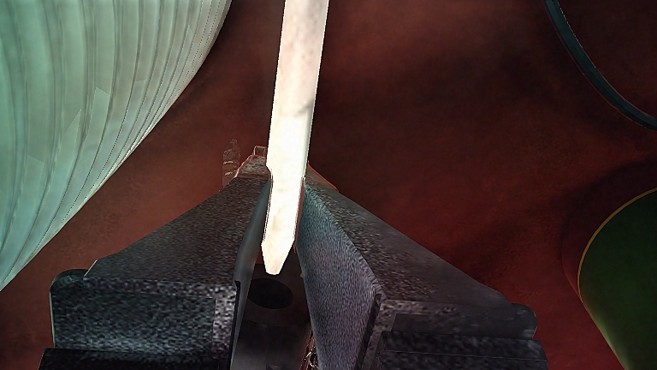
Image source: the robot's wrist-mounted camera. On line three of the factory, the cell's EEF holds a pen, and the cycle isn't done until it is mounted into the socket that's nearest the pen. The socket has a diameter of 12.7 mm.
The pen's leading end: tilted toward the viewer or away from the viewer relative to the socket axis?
toward

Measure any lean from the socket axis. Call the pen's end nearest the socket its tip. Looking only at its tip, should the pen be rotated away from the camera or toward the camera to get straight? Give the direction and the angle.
Away from the camera, 7°

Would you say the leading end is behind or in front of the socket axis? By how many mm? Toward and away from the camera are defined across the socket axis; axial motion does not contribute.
5 mm behind

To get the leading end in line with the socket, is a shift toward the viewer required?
yes

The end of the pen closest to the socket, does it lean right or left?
It leans right.
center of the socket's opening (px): (269, 293)
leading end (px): (272, 271)
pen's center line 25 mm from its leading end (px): (284, 181)
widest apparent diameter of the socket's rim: 50 px
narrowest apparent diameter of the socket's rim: 29 px
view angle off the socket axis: 54°
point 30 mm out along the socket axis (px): (295, 192)
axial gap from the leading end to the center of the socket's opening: 3 mm
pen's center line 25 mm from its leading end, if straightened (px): (294, 188)
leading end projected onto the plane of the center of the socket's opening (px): (270, 281)
